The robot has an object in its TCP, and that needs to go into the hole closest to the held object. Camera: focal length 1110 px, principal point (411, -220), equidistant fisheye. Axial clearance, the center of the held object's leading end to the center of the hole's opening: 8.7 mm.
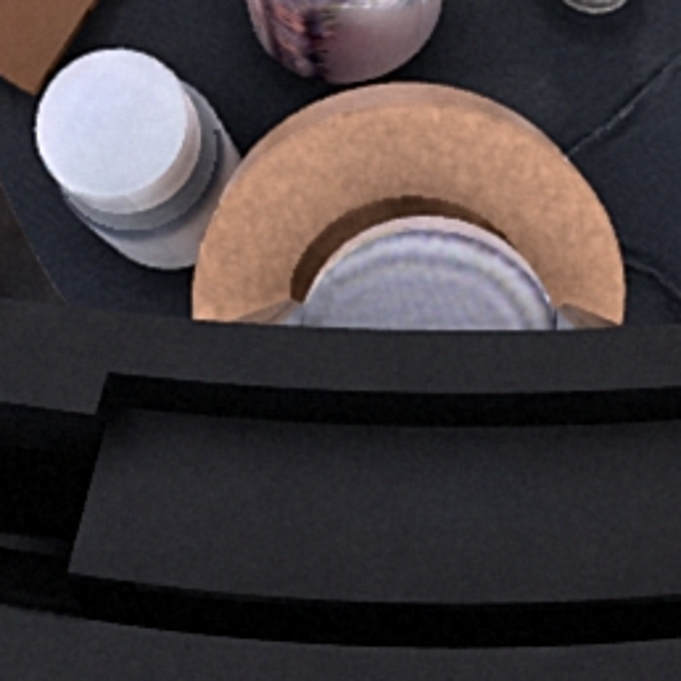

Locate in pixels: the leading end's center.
(427, 333)
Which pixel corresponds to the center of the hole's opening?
(411, 311)
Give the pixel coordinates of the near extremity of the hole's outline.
(391, 197)
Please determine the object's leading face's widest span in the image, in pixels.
247 px
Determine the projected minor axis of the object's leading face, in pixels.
227 px
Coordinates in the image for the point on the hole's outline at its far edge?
(430, 416)
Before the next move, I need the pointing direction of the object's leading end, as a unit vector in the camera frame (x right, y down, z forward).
[0.03, 0.24, 0.97]
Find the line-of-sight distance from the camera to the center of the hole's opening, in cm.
18.0 cm
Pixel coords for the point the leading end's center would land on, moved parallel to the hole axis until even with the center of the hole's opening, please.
(423, 312)
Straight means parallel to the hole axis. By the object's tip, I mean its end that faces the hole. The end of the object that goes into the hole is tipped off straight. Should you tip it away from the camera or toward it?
toward
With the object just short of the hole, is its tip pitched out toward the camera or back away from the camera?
Back away from the camera
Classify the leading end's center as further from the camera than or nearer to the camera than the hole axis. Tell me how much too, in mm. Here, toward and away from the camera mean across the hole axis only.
further, 1 mm
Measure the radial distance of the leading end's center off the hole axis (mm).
2 mm
